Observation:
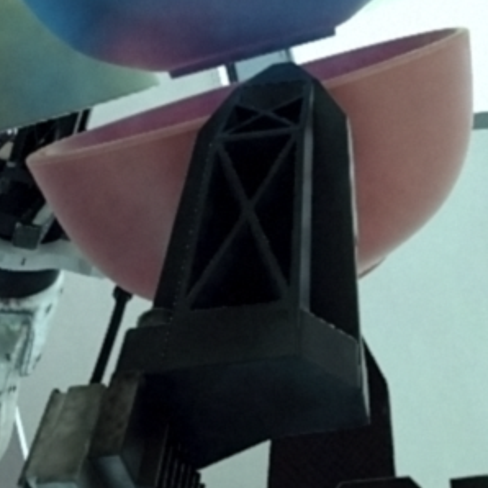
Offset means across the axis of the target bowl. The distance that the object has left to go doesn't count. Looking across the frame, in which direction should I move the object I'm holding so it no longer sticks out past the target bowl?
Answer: To the right.

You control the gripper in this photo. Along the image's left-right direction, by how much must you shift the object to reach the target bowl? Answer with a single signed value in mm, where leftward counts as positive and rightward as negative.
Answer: -1.1 mm

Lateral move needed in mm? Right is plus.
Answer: 1.1 mm
